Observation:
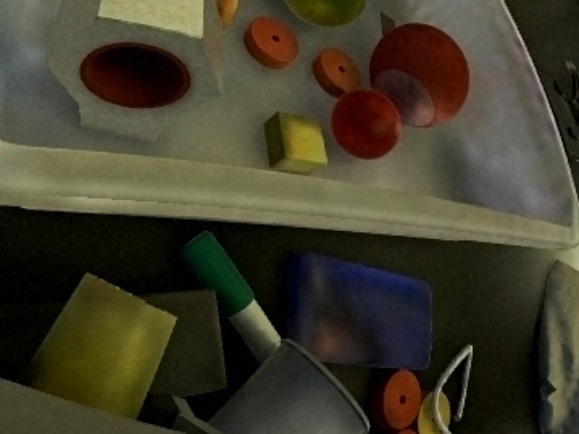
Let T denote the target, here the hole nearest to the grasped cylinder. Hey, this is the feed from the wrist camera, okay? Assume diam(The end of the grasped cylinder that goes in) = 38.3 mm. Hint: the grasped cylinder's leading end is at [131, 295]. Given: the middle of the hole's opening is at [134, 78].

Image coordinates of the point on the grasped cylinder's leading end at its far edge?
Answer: [133, 295]

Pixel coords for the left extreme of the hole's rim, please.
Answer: [86, 73]

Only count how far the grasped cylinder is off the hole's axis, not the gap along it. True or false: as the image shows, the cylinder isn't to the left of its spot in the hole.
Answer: True

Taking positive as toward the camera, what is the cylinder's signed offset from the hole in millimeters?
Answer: +7 mm

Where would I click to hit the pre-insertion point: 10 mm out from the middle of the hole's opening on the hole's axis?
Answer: [132, 98]

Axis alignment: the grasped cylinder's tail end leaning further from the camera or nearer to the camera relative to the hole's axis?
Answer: Further

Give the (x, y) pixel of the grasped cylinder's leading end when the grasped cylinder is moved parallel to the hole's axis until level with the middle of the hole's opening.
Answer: [155, 70]

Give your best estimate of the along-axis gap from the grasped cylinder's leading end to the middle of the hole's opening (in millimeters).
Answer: 86

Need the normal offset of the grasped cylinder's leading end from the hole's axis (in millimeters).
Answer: 10
